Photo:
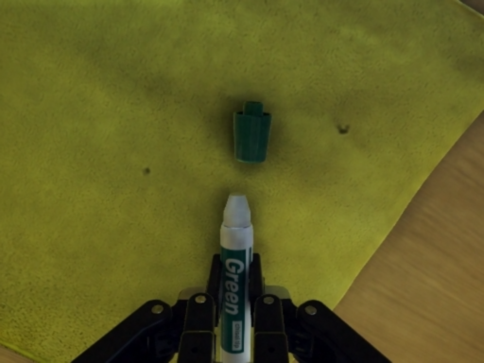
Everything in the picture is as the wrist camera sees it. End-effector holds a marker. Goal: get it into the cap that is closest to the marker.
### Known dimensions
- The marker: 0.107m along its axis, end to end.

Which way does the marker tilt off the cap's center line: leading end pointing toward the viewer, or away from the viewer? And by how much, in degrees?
6° away
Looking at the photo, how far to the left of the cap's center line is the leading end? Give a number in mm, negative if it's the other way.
6
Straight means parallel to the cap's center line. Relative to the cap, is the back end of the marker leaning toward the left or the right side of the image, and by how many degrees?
Toward the right side, 2 degrees
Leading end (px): [237, 194]
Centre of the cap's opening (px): [250, 158]
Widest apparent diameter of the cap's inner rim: 29 px
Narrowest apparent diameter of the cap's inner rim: 7 px
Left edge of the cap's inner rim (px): [236, 158]
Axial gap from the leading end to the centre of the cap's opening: 20 mm
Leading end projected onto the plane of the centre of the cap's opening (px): [238, 158]
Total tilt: 7°
